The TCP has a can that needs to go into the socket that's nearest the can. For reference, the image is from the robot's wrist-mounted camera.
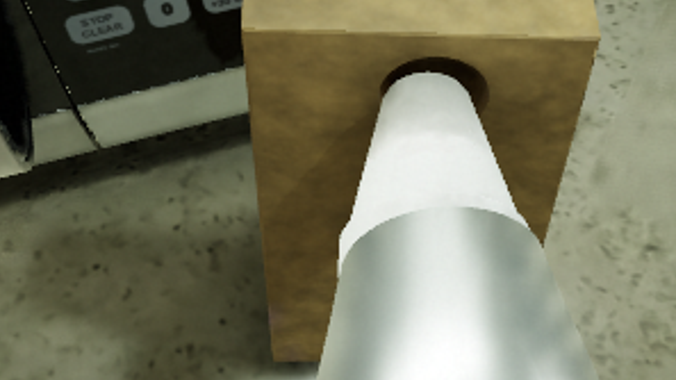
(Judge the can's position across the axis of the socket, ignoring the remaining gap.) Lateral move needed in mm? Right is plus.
2 mm
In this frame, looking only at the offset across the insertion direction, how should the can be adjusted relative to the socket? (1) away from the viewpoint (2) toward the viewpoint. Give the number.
1
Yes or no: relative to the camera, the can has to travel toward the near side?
No
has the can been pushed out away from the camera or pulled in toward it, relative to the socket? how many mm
pulled in toward the camera, 3 mm
